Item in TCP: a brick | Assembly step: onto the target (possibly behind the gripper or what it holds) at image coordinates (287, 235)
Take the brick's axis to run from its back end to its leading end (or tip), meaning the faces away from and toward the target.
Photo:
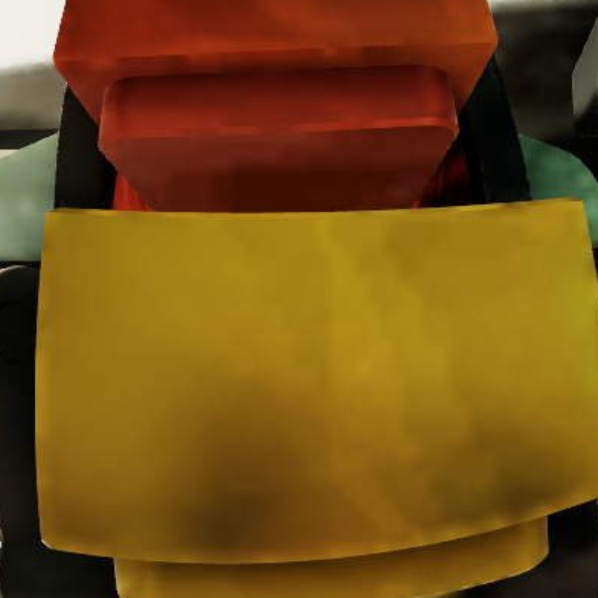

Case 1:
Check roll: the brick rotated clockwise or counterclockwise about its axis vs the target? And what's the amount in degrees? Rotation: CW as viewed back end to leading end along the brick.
5° clockwise
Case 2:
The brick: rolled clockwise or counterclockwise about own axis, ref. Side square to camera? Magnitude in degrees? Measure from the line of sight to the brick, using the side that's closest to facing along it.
5° clockwise
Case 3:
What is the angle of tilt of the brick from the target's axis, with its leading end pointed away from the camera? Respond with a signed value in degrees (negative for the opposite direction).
-1
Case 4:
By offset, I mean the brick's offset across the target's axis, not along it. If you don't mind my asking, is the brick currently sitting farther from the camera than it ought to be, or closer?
closer
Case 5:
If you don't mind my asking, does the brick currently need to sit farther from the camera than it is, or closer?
farther
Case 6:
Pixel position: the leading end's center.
(290, 285)
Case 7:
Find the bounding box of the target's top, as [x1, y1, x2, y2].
[79, 118, 476, 278]
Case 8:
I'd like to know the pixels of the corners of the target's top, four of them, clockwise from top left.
(79, 135), (476, 118), (373, 270), (211, 278)
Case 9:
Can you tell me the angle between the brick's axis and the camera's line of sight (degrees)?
83
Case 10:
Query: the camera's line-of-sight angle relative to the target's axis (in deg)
76
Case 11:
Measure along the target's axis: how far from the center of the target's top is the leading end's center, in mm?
6 mm
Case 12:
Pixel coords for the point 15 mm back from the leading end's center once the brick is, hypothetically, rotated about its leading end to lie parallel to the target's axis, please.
(299, 421)
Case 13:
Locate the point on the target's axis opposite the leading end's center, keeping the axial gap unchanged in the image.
(290, 288)
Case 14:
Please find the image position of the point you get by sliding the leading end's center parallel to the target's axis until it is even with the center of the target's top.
(287, 231)
